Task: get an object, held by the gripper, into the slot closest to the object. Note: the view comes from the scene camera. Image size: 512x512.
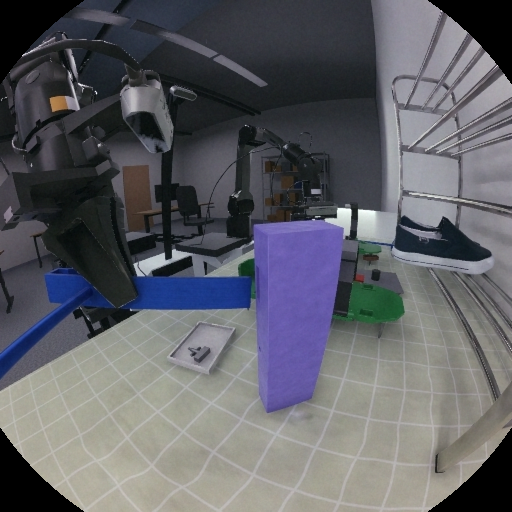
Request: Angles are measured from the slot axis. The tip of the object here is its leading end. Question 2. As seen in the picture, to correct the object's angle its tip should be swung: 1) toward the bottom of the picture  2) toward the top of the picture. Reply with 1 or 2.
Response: 2
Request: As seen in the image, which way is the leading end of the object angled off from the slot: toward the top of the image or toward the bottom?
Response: bottom
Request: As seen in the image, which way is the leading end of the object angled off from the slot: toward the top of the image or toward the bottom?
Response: bottom
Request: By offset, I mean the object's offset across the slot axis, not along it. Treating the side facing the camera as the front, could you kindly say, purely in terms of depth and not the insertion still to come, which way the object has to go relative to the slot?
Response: Toward the front
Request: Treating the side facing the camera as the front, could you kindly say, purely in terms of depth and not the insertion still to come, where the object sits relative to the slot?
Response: Behind it
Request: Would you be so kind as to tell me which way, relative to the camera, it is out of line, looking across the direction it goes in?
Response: Away from the camera
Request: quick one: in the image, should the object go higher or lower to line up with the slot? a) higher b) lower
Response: a
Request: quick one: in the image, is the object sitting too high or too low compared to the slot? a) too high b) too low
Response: b
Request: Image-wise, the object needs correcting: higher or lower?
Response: Higher
